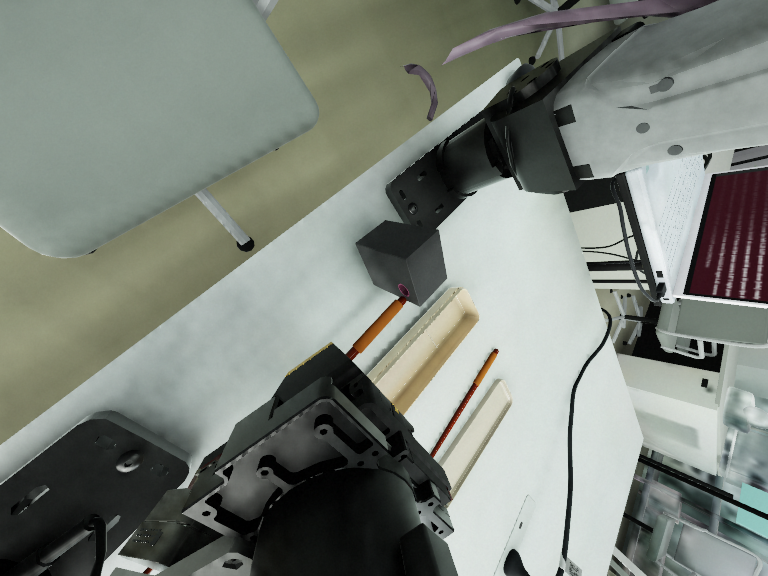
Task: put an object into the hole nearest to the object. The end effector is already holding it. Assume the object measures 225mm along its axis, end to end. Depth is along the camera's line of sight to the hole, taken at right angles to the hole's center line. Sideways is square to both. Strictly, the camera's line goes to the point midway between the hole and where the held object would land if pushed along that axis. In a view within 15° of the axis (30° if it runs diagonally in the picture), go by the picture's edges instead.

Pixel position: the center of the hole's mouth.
[403, 290]
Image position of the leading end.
[404, 297]
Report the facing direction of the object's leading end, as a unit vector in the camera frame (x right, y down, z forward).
[0.66, -0.65, 0.38]
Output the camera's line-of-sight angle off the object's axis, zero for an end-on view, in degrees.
66
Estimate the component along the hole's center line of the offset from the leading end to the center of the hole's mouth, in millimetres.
1.1
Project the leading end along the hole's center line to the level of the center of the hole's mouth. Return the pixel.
[405, 297]
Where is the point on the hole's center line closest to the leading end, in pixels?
[402, 291]
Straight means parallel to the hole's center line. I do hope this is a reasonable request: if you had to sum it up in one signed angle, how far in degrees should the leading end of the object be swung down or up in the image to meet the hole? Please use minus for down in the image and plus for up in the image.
-2°
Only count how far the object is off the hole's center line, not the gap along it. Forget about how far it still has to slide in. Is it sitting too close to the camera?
No
